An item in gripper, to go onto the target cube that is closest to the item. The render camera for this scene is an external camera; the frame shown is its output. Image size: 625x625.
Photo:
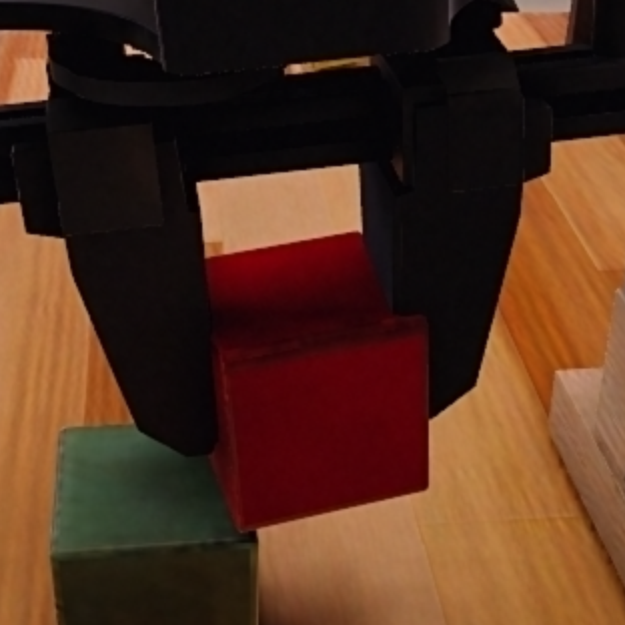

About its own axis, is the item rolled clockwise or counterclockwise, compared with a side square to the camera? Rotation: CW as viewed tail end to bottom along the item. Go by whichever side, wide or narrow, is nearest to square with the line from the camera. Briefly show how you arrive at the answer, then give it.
Across its bottom, its midline runs from [215, 476] to [394, 437]
Square to the camera, that would run from [212, 461] to [400, 450]
So it's rolled about 15° counterclockwise
Answer: counterclockwise

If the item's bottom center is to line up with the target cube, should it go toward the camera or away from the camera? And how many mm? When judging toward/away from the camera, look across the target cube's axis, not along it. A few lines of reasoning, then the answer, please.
Bottom at [306, 456], target cube at [152, 478]
Gap along the axis ≈ 2.6 mm
Pushed straight on, it lands at [306, 470]
Its miss has a component of 6.0 px away from the camera
Scale that way ≈ 4.18 px/mm
Offset = 6.0 / 4.18 = 1.4 mm
Answer: toward, 1.4 mm

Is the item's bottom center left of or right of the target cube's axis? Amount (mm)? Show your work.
Bottom at [306, 456], target cube at [152, 478]
Gap along the axis ≈ 2.6 mm
Pushed straight on, it lands at [306, 470]
Its miss has a component of 153.5 px right
Scale that way ≈ 6.64 px/mm
Offset = 153.5 / 6.64 = 23.1 mm
Answer: right, 23.1 mm

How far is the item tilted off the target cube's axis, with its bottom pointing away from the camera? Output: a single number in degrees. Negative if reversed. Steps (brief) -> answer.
Bottom at [306, 456]
20 mm back along its center line: [299, 343]
If it were straight, that would be at [309, 344]
The difference has a component of 1.7 px away from the camera
At about 3.82 px/mm, that's 1.7 / 3.82 = 0.4 mm
Its tail end leans asin(0.4 / 20) = 1° that way, so its bottom points toward the camera
Answer: -1

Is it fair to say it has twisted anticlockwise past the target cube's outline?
Yes

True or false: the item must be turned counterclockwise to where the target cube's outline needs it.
False

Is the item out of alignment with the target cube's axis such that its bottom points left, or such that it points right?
right

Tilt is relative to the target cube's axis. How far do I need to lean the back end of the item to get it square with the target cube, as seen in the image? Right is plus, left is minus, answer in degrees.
4°

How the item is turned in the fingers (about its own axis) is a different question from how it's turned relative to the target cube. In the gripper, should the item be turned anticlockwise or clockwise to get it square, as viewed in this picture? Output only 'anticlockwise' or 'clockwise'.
clockwise
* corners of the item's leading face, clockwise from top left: [193, 421], [363, 386], [430, 495], [239, 538]
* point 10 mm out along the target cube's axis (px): [149, 424]
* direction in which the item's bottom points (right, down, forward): [0.05, 0.87, 0.50]
